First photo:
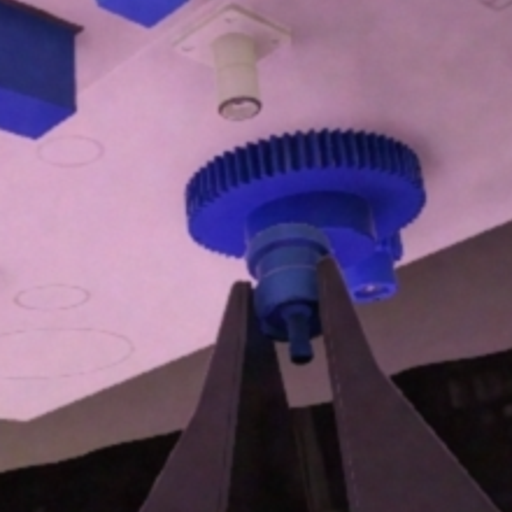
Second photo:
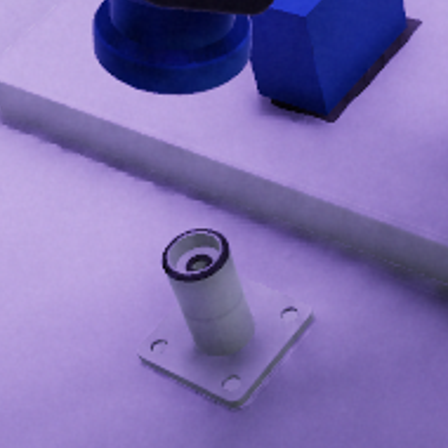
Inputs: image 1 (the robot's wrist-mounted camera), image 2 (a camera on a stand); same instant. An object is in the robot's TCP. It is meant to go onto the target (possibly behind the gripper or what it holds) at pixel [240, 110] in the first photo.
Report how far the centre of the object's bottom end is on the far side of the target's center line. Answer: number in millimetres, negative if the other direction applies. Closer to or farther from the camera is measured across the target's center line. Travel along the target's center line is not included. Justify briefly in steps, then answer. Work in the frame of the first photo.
The first photo: leading end at (287, 248), target at (240, 110)
The second photo: leading end at (172, 51), target at (194, 252)
Let g be the gap along the axis, d the offset away from the first photo's camera, and s the offset to the right in the first photo
s ≈ 5.4 mm
In the first photo it looks 24.7 mm out along the axis: 0.88 g + 0.48 d - 0.01 s = 24.7
In the second photo it looks 4.7 mm across the axis (right is positive): -0.99 d - 0.1 s = 4.7
Solving: g = 31.0 mm, d = -5.3 mm
Final answer: -5.3
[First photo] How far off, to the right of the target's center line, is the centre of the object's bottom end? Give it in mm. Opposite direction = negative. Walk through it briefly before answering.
Leading end at (287, 248), target at (240, 110)
Gap along the axis ≈ 31.2 mm
Pushed straight on, it lands at (267, 93)
Its miss has a component of 28.6 px right
Scale that way ≈ 5.28 px/mm
Offset = 28.6 / 5.28 = 5.4 mm
Final answer: 5.4
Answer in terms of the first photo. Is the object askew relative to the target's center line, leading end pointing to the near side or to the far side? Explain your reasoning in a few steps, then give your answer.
If it were straight, the object would be seen about 69° from end-on
It's seen about 53° from end-on
Its tail end leans 69 - 53 = 16° to the near side, so its leading end points to the far side
Final answer: far side
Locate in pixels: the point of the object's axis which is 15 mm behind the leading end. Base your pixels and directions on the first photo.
(297, 320)
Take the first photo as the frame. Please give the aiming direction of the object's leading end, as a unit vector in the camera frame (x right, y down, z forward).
[-0.11, -0.73, 0.67]
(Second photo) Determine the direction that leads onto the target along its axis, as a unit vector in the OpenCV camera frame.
[0.22, 0.59, 0.77]
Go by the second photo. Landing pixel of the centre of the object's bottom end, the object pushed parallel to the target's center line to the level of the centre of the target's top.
(244, 271)
